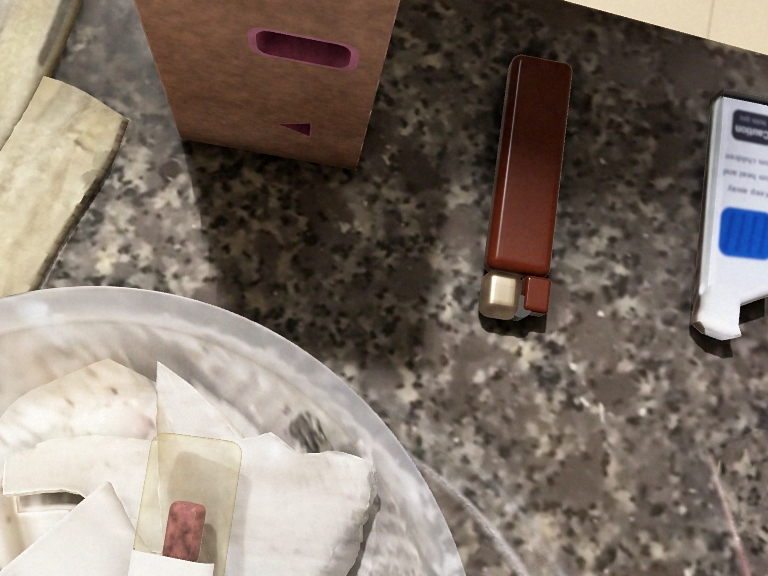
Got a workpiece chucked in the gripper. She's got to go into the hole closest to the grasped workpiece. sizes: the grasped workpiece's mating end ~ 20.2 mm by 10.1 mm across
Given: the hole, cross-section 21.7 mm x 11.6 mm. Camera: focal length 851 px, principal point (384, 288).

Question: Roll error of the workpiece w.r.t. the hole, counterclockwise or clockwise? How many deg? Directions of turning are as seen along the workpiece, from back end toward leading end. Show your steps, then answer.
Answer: Across its leading end, its midline runs from (162, 431) to (235, 441)
Matched to the hole, that would run from (154, 431) to (241, 442)
So it's rolled about 28° counterclockwise
Final answer: 28° counterclockwise

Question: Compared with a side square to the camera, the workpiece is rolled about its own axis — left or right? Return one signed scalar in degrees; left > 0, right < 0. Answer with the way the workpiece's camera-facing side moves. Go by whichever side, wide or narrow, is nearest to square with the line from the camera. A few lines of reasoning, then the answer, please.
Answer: Across its leading end, its midline runs from (162, 431) to (235, 441)
Square to the camera, that would run from (154, 431) to (241, 442)
So it's rolled about 33° left
Final answer: 33

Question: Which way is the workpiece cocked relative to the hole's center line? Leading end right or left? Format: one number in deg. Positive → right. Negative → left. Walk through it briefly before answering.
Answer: Leading end at (198, 436)
20 mm back along its center line: (183, 529)
If it were straight, that would be at (180, 529)
The difference has a component of 2.6 px right
At about 4.71 px/mm, that's 2.6 / 4.71 = 0.6 mm
Its back end leans asin(0.6 / 20) = 2° that way, so its leading end points left
Final answer: -2

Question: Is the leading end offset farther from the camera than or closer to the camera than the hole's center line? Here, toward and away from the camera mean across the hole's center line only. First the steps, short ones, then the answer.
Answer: Leading end at (198, 436), hole at (303, 49)
Gap along the axis ≈ 88.6 mm
Pushed straight in, it lands at (268, 67)
Its miss has a component of 24.9 px farther from the camera
Scale that way ≈ 1.86 px/mm
Offset = 24.9 / 1.86 = 13.4 mm
Final answer: farther

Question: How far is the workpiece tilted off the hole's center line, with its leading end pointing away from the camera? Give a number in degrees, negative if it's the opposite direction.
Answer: -1
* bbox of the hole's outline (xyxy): [255, 28, 352, 69]
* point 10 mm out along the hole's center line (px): (296, 90)
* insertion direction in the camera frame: [0.15, -0.97, 0.20]
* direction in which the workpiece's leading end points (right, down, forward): [0.12, -0.98, 0.18]
